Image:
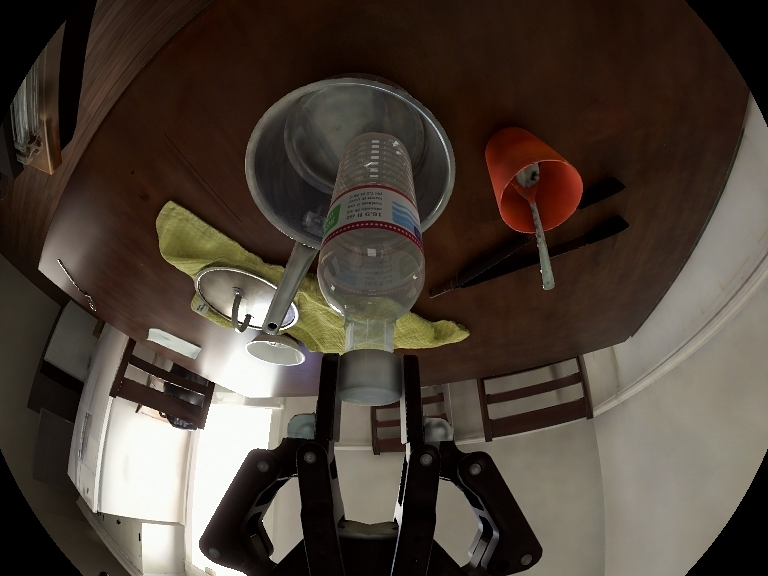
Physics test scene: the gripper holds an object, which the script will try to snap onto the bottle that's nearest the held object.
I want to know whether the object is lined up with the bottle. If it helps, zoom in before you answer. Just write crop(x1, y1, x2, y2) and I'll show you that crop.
crop(320, 300, 440, 420)
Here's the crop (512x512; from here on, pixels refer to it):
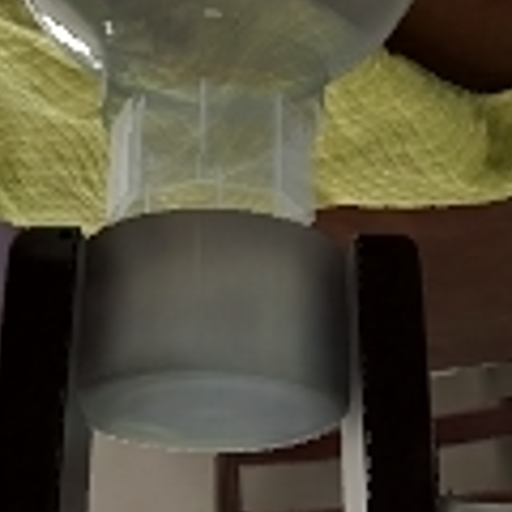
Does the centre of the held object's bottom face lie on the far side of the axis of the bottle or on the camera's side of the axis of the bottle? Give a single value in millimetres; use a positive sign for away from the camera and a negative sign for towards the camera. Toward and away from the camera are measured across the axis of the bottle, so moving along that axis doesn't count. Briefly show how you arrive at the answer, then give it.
Leading end at (210, 270), bottle at (209, 221)
Gap along the axis ≈ 9.6 mm
Pushed straight on, it lands at (212, 190)
Its miss has a component of 31.2 px towards the camera
Scale that way ≈ 3.44 px/mm
Offset = 31.2 / 3.44 = 9.1 mm
=> -9.1
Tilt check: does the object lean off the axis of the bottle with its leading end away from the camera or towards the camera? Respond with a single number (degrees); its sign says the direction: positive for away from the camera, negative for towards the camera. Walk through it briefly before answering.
If it were straight, the object would be seen about 70° from end-on
It's seen about 65° from end-on
Its tail end leans 70 - 65 = 5° towards the camera, so its leading end points away from the camera
=> 5
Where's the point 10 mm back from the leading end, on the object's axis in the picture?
(209, 356)
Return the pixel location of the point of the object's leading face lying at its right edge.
(348, 272)
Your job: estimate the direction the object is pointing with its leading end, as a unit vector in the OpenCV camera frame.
[-0.01, -0.76, 0.65]
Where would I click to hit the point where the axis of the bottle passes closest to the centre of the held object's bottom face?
(207, 297)
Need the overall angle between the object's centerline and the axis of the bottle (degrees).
5
